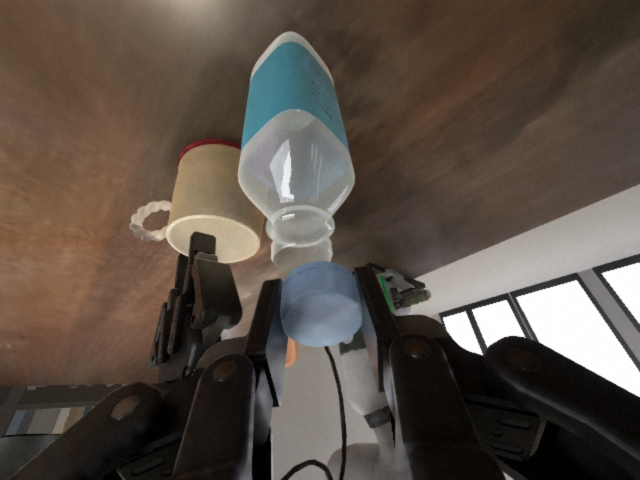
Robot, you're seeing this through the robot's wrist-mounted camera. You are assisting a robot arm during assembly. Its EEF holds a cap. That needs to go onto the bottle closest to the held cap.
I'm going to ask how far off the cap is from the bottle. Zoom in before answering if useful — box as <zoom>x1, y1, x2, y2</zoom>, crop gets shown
<zoom>240, 210, 400, 370</zoom>
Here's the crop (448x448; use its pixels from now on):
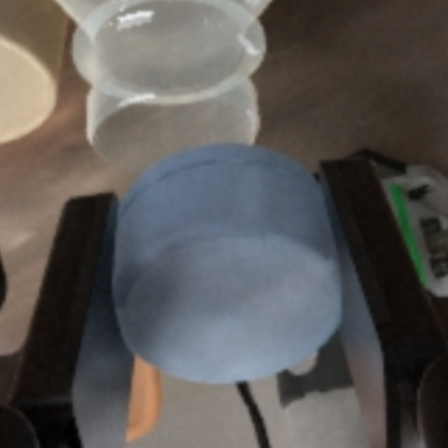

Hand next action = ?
Tilt the cap's tail end 24 degrees farther from the camera, pivoting on its leading end. Shift the cap 6.3 mm left. Then slide it straight on.

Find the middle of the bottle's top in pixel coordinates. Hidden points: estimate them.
(174, 137)

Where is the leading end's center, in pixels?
(222, 226)

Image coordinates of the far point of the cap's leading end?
(225, 298)

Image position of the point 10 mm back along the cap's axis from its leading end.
(227, 279)

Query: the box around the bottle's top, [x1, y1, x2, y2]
[88, 91, 259, 175]

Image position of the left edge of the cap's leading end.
(115, 233)

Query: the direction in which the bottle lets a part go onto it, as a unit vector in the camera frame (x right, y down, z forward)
[-0.08, -0.84, 0.54]

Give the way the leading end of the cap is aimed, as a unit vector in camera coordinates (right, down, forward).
[-0.07, -0.54, 0.84]

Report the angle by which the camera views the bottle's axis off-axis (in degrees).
61

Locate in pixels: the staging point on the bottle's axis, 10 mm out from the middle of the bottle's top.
(177, 196)

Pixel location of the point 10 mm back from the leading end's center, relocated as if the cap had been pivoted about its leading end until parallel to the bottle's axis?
(229, 295)

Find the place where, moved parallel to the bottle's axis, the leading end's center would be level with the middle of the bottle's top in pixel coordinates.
(214, 134)
